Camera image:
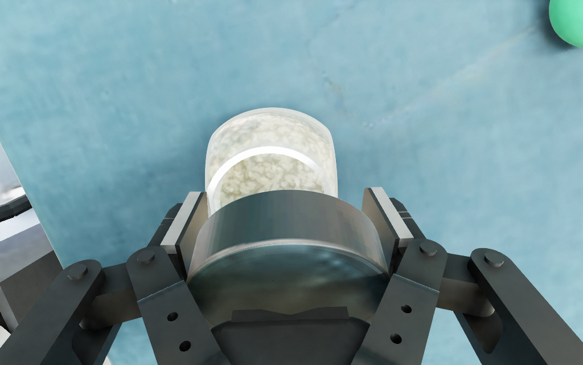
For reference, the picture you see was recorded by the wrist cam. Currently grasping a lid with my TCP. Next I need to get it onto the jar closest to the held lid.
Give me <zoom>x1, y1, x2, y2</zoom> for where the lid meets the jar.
<zoom>210, 45, 530, 365</zoom>
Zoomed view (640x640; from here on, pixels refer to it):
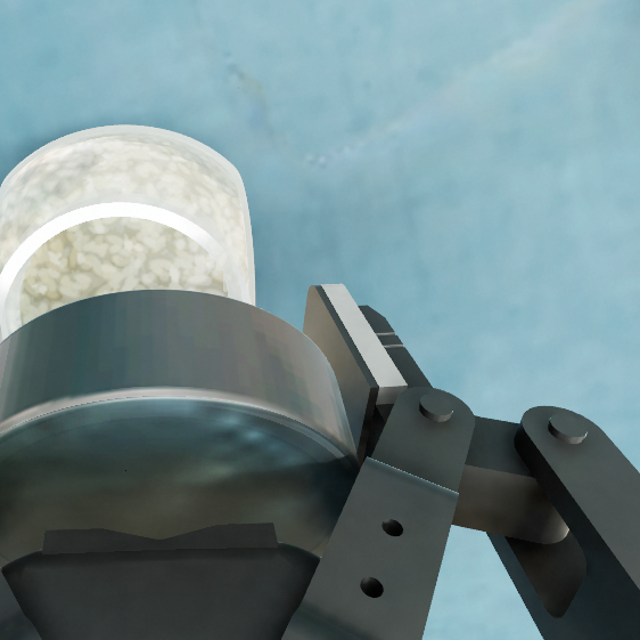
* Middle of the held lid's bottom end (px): (156, 419)
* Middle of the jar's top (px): (121, 336)
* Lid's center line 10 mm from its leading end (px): (157, 468)
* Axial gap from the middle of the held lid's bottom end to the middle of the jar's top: 29.4 mm
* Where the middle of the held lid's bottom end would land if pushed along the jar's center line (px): (153, 360)

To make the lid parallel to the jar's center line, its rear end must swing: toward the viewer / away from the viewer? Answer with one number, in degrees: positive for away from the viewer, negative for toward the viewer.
-28

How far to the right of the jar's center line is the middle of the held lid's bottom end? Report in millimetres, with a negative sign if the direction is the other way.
7.4

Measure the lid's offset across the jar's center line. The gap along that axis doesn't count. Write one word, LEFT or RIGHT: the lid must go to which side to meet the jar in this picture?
LEFT

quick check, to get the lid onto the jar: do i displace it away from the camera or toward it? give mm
toward the camera, 5.7 mm

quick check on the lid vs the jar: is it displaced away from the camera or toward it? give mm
away from the camera, 5.7 mm
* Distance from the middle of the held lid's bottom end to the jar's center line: 9.3 mm
